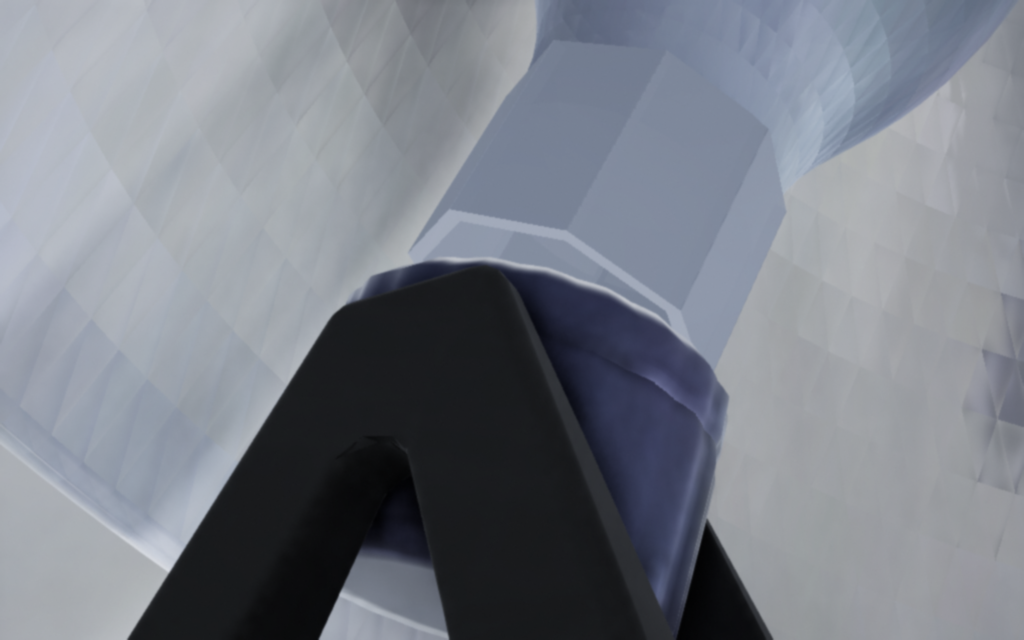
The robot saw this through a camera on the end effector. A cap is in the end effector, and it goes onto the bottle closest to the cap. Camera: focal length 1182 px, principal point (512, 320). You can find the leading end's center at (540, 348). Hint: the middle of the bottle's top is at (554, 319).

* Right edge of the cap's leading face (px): (717, 408)
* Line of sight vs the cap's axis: 66°
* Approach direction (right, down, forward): [0.44, -0.79, 0.43]
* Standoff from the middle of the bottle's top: 0.003 m
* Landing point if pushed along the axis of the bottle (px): (555, 320)
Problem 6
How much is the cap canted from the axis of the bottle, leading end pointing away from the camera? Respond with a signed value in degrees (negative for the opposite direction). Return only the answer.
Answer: -1
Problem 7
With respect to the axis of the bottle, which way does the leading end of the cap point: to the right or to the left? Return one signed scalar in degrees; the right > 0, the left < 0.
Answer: -10
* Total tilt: 10°
